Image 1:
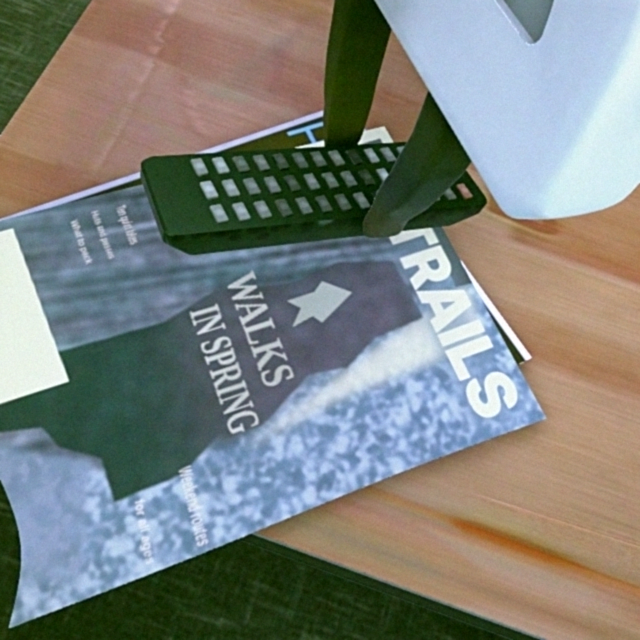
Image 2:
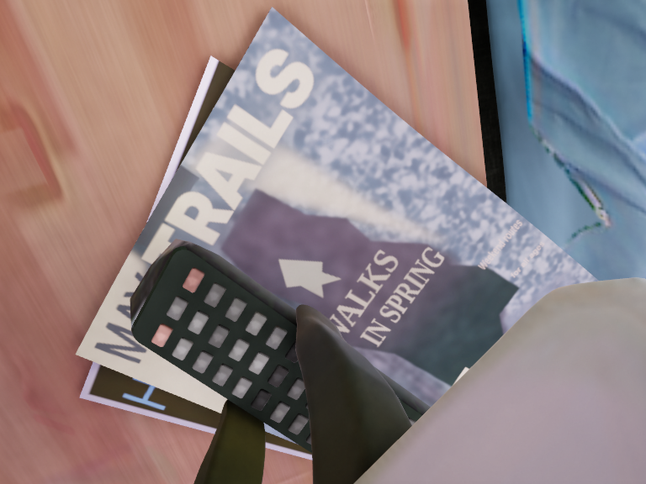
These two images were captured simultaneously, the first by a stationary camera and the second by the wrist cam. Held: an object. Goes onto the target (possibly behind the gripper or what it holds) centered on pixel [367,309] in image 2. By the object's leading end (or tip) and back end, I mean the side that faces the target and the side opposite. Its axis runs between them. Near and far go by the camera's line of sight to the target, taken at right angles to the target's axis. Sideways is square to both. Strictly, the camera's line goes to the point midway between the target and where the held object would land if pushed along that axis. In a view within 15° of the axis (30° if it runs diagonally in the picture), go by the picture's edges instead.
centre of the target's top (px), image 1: (241, 328)
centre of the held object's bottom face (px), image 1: (321, 207)
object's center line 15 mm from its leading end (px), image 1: (330, 185)
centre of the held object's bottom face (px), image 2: (315, 373)
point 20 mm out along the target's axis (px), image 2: (378, 324)
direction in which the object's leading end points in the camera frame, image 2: [0.01, -0.29, 0.96]
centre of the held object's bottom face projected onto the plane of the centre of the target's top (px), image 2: (288, 301)
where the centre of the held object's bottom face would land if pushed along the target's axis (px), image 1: (307, 273)
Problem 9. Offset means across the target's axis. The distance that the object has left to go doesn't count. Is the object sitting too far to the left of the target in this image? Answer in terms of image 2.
Yes
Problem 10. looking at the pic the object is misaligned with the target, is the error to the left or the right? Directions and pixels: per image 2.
to the left
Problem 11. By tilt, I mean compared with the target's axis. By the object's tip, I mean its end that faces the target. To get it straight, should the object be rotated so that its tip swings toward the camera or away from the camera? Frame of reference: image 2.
Toward the camera
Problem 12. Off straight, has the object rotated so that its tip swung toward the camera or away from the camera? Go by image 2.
Away from the camera
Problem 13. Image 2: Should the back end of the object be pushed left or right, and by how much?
Right, 11.5°
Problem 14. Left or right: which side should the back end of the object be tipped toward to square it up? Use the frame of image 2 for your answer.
Right
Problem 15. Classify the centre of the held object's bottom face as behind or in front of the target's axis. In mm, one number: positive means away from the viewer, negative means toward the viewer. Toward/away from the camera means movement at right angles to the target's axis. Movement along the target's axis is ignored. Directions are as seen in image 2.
-32
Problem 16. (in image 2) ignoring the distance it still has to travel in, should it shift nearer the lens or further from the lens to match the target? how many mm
further from the lens, 32 mm
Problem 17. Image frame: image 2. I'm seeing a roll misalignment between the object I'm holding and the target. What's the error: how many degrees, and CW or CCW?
1.7° CW
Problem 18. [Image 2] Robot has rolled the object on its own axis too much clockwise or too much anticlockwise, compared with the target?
clockwise
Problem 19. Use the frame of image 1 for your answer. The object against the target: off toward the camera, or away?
away
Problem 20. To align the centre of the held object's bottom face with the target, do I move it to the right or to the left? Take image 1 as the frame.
left
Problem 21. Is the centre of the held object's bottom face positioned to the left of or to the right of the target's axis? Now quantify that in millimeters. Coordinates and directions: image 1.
right, 33 mm
